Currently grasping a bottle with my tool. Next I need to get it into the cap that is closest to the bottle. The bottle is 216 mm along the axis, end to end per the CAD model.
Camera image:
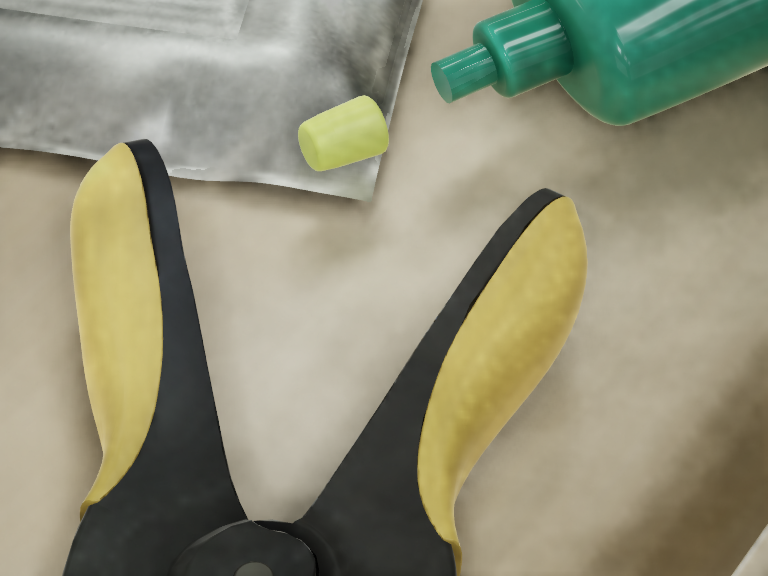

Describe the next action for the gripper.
Swing the bottle's tail end 3.2° down in the image and 5.2° away from the camera, pivoting on its leading end. Shift the bottle 3.0 mm down in the image and 2.8 mm away from the camera. Then push it straight in.
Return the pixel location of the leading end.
(441, 83)
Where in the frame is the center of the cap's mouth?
(375, 123)
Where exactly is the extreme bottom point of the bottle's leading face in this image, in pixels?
(450, 103)
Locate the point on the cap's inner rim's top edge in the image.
(367, 99)
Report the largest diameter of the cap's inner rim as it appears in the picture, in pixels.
50 px
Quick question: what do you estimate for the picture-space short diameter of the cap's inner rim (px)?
18 px
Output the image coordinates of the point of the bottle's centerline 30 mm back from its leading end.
(573, 26)
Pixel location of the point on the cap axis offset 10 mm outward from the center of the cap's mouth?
(420, 107)
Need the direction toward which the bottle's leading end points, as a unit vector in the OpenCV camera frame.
[-0.88, 0.40, -0.24]
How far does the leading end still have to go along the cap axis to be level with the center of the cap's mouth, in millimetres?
14.6 mm
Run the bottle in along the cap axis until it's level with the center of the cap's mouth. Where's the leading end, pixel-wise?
(375, 106)
